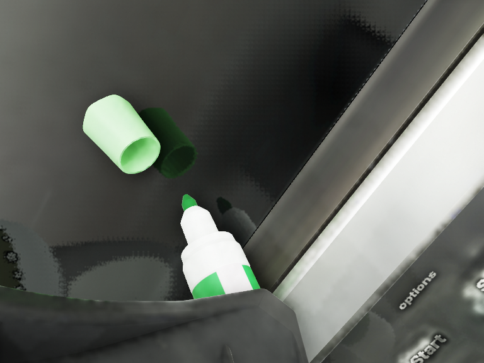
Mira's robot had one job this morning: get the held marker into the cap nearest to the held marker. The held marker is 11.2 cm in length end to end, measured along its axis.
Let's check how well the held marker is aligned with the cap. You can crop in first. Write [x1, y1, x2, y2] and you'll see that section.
[70, 60, 290, 280]
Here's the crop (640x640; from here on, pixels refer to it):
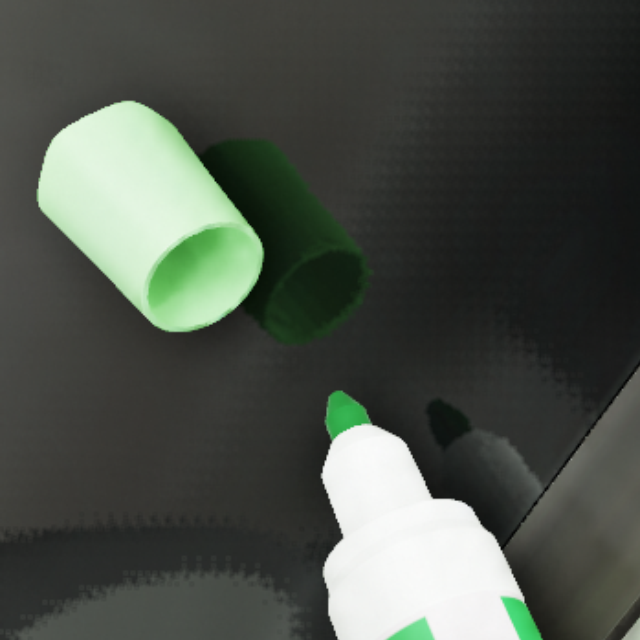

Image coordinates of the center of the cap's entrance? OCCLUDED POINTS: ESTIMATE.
(204,278)

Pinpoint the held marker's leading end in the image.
(335,395)

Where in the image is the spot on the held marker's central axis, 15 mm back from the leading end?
(385,511)

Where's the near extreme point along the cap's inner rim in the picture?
(175,245)

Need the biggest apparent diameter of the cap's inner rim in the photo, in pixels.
125

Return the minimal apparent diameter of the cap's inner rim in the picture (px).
82

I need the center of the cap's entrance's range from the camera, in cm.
15.1 cm

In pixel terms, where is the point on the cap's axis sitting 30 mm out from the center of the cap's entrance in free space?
(351,448)

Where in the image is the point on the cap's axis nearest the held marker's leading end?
(318,410)

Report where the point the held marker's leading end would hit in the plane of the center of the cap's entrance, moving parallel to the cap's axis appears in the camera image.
(220,263)

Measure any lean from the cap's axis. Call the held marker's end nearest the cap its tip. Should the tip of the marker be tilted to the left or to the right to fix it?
The tip should be tilted to the left.

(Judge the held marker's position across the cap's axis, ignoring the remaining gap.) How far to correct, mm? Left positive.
2.5 mm

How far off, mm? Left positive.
-2.5 mm
